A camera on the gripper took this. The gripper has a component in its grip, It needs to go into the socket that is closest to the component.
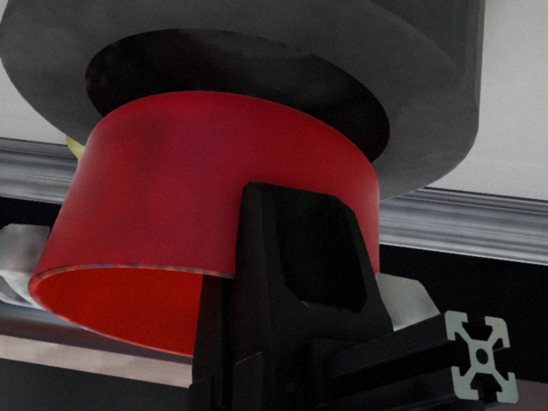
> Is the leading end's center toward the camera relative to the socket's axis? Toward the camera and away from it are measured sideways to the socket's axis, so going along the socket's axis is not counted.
No

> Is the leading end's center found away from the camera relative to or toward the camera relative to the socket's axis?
Away

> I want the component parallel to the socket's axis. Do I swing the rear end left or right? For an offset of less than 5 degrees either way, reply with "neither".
neither

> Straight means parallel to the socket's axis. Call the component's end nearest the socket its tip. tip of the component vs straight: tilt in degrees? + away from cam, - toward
+4°

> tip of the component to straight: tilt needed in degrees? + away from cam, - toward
-4°
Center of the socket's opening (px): [237, 121]
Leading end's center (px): [235, 164]
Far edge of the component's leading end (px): [225, 215]
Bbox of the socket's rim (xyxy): [85, 28, 388, 183]
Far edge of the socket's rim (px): [227, 176]
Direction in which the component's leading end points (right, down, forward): [0.13, -0.90, 0.41]

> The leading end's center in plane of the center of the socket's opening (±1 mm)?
No
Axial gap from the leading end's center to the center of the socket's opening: 10.9 mm
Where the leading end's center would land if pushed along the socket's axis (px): [242, 130]
